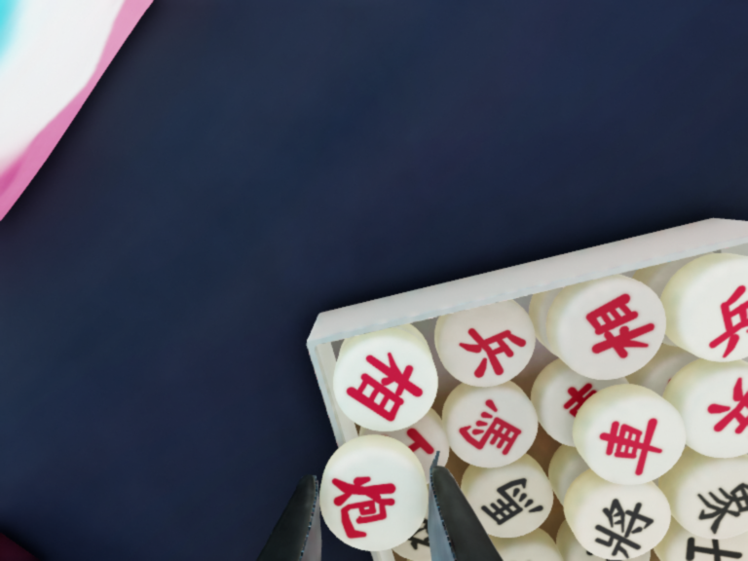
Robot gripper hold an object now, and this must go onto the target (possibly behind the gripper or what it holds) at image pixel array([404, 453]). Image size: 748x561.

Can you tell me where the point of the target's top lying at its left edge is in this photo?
[358, 456]

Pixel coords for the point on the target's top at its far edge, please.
[406, 492]

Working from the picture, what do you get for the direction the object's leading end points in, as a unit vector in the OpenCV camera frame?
[0.00, -0.09, 1.00]

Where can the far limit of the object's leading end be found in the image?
[376, 528]

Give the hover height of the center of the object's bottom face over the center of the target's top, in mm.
10.3 mm

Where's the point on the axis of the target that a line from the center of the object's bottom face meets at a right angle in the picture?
[407, 479]

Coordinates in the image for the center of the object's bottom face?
[373, 480]

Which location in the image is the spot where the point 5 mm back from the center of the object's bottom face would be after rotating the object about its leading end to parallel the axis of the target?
[373, 495]

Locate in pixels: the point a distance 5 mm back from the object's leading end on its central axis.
[373, 492]

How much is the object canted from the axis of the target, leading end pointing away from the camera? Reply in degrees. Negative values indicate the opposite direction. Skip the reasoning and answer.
8

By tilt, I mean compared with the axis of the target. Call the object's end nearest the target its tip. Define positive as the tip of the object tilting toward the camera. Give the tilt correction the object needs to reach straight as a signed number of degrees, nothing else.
8

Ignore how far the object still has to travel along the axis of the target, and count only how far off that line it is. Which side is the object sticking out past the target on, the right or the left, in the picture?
left

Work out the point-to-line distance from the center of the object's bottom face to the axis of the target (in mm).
8.7 mm
